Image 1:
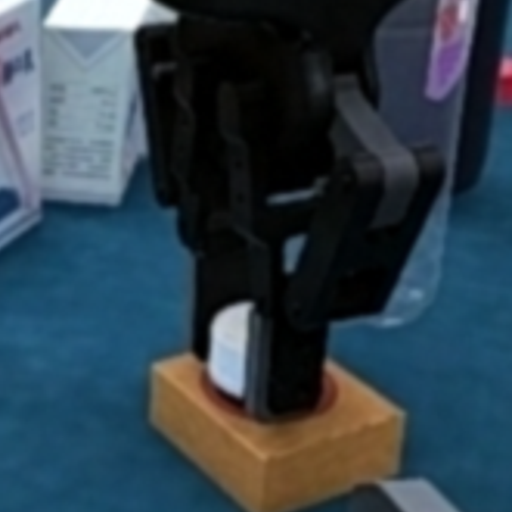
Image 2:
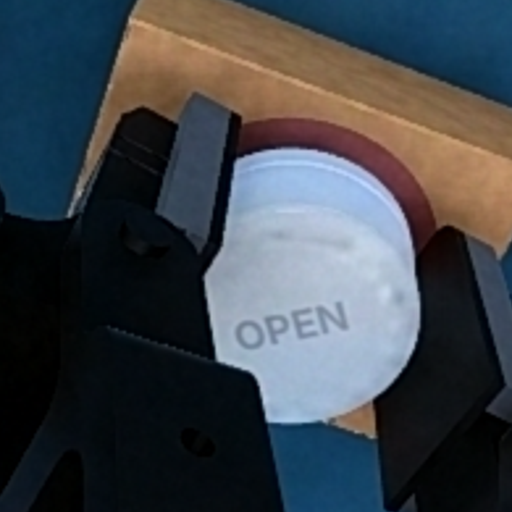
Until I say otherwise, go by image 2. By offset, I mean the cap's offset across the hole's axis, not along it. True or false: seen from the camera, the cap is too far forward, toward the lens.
True

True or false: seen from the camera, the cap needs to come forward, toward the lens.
False
